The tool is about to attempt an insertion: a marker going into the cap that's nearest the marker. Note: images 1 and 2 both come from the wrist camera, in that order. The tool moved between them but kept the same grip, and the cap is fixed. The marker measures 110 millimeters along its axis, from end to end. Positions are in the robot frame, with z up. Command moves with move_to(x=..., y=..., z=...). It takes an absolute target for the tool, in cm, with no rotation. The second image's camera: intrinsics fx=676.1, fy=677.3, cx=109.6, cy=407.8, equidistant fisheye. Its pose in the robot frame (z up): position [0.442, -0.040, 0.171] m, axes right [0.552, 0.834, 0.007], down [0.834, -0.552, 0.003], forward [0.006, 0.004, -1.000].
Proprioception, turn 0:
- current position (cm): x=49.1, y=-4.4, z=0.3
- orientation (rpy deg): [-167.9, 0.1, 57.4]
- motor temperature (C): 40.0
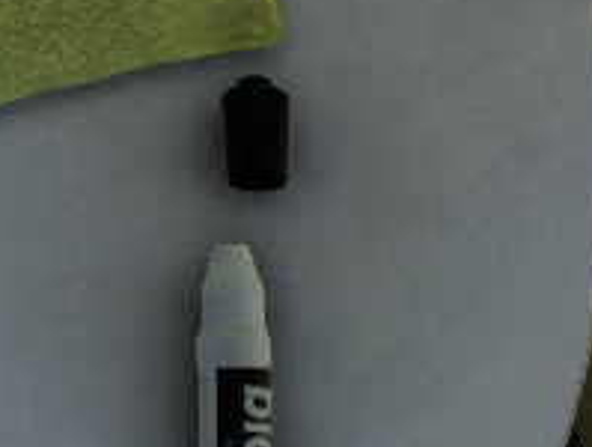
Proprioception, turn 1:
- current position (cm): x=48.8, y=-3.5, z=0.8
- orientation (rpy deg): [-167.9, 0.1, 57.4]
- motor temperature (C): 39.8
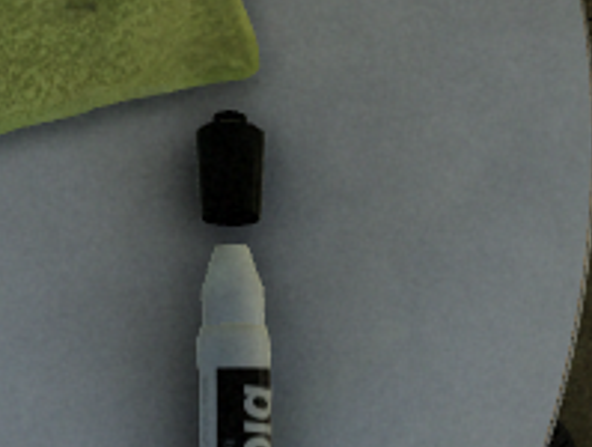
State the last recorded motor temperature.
39.8 C
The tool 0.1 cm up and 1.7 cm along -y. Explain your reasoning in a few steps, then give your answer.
Now at x=48.8, y=-3.5, z=0.8
Move by x=0.0, y=-1.7, z=0.1
x: 48.8 + 0.0 = 48.8
y: -3.5 - 1.7 = -5.2
z: 0.8 + 0.1 = 0.9
Answer: move_to(x=48.8, y=-5.2, z=0.9)
